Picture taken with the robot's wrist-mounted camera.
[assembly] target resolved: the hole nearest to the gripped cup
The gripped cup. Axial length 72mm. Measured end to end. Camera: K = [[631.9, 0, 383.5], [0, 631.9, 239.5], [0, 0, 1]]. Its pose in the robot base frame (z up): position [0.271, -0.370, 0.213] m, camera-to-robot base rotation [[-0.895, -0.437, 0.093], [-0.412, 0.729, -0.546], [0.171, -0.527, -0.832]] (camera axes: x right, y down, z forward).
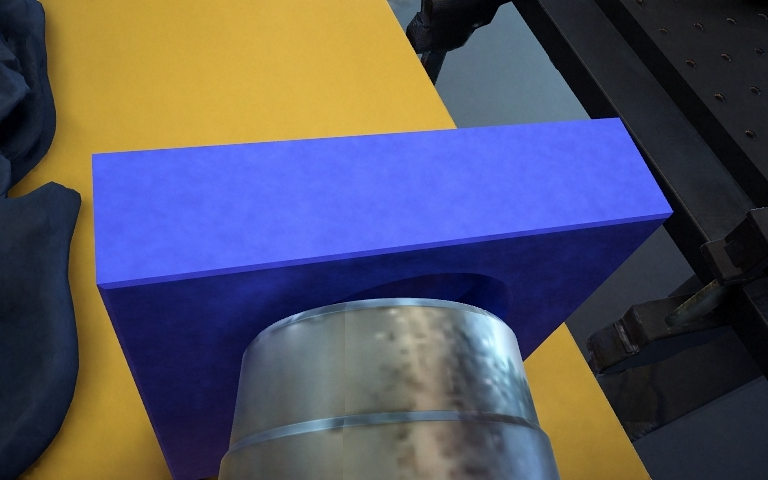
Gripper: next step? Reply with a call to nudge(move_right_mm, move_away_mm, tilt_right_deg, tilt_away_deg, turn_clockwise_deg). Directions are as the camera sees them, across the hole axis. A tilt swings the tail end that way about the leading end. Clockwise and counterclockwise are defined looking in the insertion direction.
nudge(3.4, 16.3, 11, -1, 0)

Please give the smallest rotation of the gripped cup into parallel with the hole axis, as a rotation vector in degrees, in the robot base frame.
[3, 3, 10]

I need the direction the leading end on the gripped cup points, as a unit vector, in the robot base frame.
[0.49, -0.87, 0.07]

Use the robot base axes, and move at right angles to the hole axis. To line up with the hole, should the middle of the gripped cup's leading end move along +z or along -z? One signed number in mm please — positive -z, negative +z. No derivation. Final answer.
14.8
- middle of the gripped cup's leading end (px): x=379, y=347
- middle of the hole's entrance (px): x=394, y=336
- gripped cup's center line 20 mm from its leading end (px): x=386, y=463
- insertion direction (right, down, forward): [-0.25, -0.84, 0.48]
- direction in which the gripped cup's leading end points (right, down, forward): [-0.06, -0.88, 0.46]
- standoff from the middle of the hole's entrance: 7.1 mm
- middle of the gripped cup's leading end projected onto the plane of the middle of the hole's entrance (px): x=370, y=312
